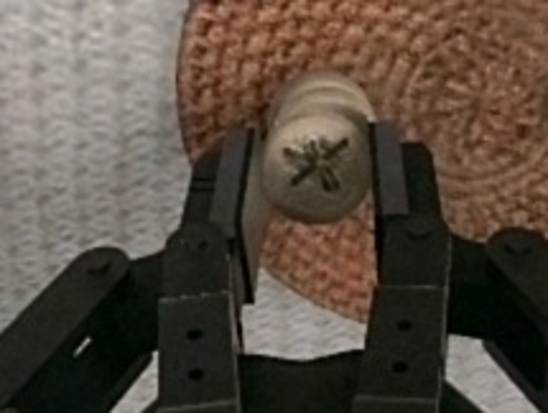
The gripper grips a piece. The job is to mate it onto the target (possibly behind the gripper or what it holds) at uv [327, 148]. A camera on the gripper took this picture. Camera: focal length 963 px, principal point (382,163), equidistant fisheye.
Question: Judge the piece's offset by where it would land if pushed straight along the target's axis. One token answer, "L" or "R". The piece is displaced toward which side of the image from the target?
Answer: L
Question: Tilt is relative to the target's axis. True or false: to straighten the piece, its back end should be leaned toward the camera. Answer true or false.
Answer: false
